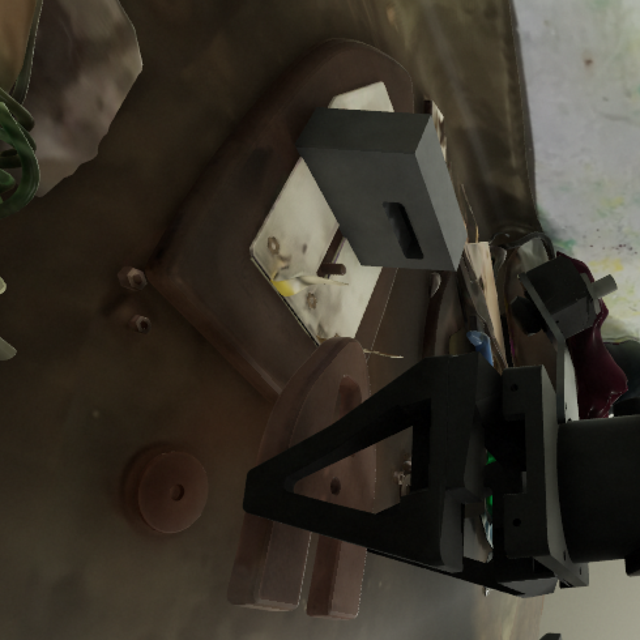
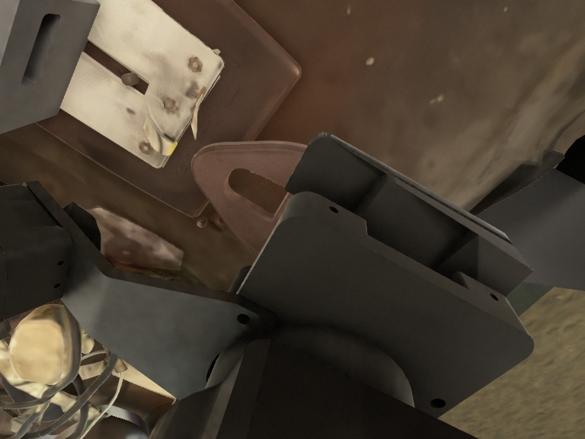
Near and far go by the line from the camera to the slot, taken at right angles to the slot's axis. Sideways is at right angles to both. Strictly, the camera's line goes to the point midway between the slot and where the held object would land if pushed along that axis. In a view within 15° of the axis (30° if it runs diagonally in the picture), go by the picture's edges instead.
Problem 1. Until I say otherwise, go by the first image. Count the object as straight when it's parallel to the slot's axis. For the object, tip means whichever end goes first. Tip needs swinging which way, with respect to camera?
Away from the camera.

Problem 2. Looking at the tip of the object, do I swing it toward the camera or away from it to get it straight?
Away

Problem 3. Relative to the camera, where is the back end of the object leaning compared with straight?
Away from the camera

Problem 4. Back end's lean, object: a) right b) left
a

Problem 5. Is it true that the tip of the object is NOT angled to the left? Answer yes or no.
no

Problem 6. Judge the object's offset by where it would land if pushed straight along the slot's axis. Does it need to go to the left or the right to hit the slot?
right

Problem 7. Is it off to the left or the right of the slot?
left

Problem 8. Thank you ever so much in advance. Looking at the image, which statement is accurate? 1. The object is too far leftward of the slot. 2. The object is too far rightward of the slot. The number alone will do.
1
